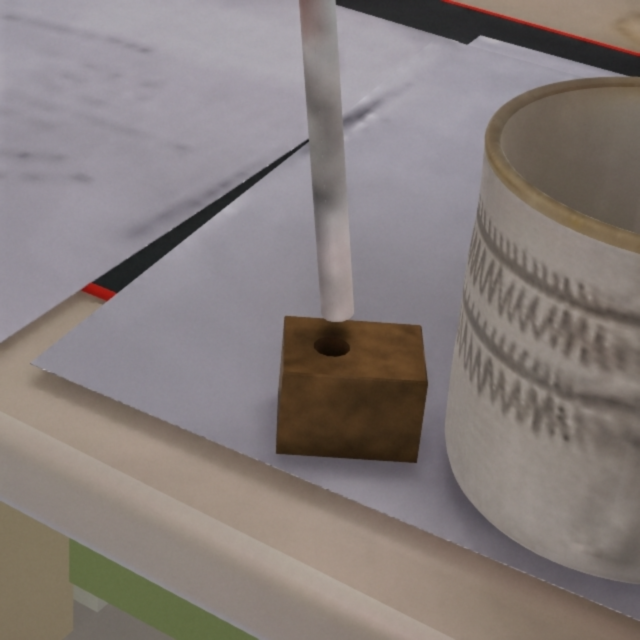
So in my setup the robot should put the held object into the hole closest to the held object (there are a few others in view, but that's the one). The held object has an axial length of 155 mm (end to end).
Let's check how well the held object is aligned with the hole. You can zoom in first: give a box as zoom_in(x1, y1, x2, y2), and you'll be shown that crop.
zoom_in(220, 210, 400, 390)
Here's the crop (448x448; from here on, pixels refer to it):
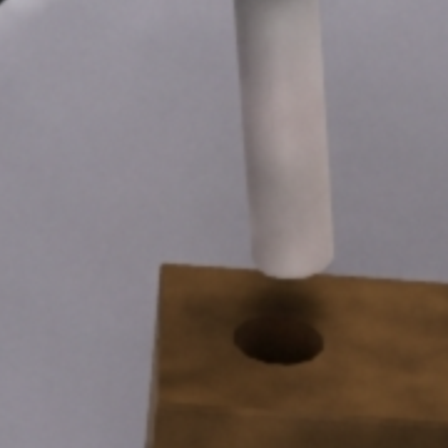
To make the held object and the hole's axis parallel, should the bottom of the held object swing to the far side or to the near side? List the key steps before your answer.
If it were straight, the held object would be seen about 59° from end-on
It's seen about 62° from end-on
Its back end leans 62 - 59 = 3° to the far side, so its bottom points to the near side
=> Far side
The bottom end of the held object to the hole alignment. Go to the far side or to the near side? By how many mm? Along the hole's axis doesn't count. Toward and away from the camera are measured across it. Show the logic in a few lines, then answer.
Bottom at (293, 265), hole at (278, 340)
Gap along the axis ≈ 3.8 mm
Pushed straight in, it lands at (290, 299)
Its miss has a component of 41.7 px to the far side
Scale that way ≈ 5.56 px/mm
Offset = 41.7 / 5.56 = 7.5 mm
=> Near side, 7.5 mm
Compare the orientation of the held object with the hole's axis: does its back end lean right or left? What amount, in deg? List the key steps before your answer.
Bottom at (293, 265)
20 mm back along its center line: (281, 74)
If it were straight, that would be at (313, 79)
The difference has a component of 32.4 px left
At about 10.87 px/mm, that's 32.4 / 10.87 = 3.0 mm
Its back end leans asin(3.0 / 20) = 9° that way, so its bottom points right
=> Left, 9°
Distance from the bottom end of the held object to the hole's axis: 7.5 mm
